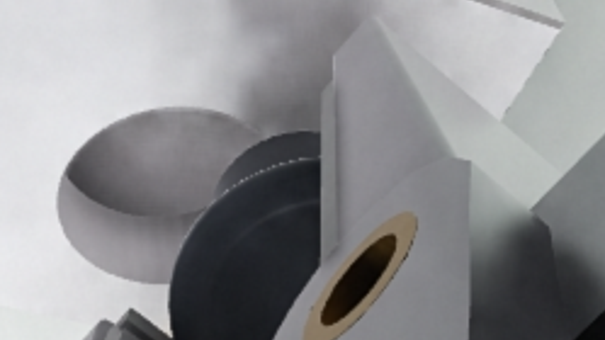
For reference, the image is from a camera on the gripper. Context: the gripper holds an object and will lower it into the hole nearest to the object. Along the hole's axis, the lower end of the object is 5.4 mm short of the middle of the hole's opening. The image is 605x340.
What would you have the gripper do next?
Tilt the object's back end 14° further from the camera, pivoting on its leading end. Shift the object 0.0111 m to the left. Then guide it straight in.
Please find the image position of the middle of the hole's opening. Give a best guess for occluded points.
[173, 200]
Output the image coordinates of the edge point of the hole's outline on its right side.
[286, 177]
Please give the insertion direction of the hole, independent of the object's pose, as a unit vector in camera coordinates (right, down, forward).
[-0.13, -0.66, 0.74]
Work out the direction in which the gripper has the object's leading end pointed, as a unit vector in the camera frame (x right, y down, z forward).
[-0.08, -0.46, 0.88]
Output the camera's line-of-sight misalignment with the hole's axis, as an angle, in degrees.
40
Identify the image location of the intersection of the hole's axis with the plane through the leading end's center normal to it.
[178, 238]
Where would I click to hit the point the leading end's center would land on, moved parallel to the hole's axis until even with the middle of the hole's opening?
[290, 174]
